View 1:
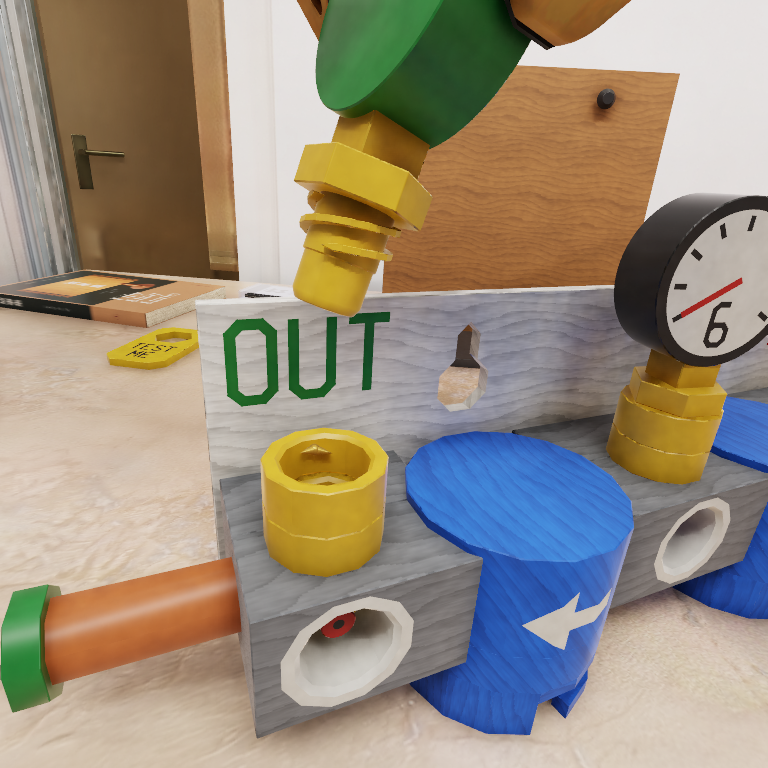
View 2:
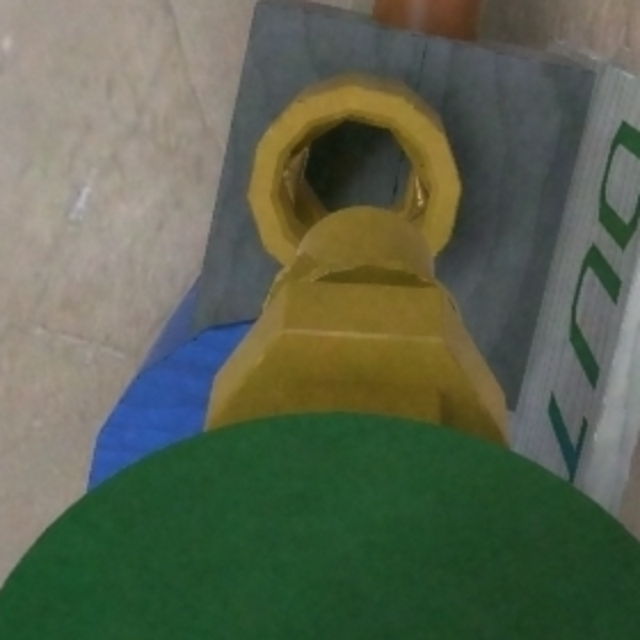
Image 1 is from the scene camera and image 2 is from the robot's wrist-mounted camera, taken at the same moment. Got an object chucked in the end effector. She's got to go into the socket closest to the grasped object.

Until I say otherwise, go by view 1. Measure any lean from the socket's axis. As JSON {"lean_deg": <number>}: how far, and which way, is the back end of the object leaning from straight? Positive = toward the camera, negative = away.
{"lean_deg": -10}

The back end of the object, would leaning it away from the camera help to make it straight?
No

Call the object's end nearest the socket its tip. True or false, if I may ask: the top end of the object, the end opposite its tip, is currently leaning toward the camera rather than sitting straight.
False

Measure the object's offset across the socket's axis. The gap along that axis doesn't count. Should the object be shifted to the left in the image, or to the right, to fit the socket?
It should be shifted to the right.

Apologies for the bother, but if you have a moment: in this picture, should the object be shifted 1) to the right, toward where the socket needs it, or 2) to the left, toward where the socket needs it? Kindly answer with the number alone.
1

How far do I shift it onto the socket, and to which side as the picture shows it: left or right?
0.8 mm to the right

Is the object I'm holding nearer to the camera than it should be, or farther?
It's farther than it should be.

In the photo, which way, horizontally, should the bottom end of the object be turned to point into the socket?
Right

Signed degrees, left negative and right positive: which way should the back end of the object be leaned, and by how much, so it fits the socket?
-18°
